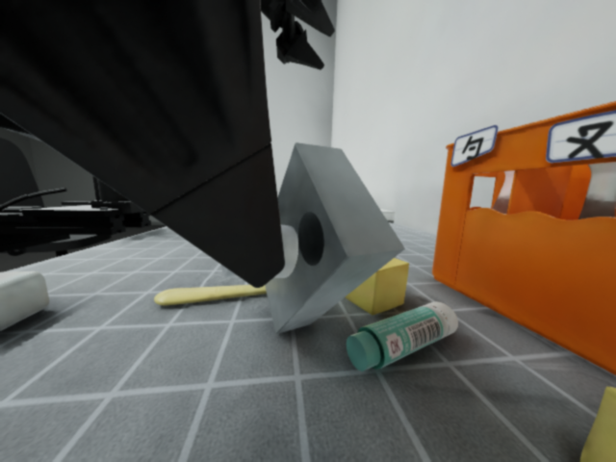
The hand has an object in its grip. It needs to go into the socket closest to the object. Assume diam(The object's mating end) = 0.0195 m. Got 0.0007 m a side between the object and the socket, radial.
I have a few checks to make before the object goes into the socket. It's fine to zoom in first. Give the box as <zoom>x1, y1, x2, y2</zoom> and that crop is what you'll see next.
<zoom>220, 190, 360, 330</zoom>
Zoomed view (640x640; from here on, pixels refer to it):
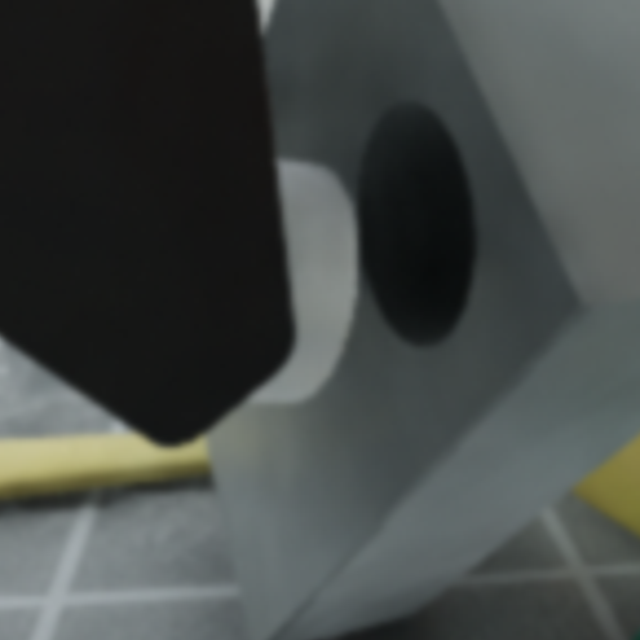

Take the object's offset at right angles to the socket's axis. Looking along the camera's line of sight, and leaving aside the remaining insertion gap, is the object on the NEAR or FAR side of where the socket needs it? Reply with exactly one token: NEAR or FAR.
FAR

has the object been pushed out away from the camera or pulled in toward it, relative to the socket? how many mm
pushed out away from the camera, 2.3 mm
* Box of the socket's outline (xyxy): [357, 101, 474, 347]
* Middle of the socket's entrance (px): (409, 224)

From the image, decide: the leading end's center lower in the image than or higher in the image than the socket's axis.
Lower

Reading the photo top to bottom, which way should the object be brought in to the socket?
Toward the top
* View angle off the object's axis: 66 degrees

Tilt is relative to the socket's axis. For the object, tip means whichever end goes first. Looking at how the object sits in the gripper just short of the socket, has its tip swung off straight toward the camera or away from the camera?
Its tip has swung 3° away from the camera.
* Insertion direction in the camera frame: [0.89, -0.06, 0.45]
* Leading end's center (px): (303, 281)
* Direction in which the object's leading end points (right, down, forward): [0.87, 0.13, 0.48]
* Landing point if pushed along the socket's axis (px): (402, 271)

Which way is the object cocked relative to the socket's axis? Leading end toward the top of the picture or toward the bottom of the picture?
Down

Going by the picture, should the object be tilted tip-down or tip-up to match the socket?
tip-up
